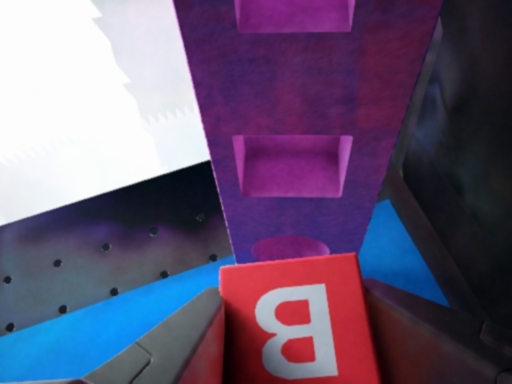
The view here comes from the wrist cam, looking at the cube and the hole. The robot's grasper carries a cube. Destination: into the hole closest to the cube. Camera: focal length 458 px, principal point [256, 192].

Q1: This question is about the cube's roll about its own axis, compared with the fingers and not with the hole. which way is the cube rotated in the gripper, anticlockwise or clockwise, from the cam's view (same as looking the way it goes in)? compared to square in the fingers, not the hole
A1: anticlockwise
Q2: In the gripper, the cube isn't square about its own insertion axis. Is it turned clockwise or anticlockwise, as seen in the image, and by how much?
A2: anticlockwise, 6.5°
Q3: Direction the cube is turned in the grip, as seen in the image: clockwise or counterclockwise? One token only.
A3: counterclockwise
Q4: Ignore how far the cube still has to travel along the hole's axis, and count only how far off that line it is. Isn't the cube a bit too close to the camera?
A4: Yes
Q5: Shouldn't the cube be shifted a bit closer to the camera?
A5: No
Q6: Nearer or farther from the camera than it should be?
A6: nearer
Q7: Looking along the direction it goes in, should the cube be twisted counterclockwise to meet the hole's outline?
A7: No.
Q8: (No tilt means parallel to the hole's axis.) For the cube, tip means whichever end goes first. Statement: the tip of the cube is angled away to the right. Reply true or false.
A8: false
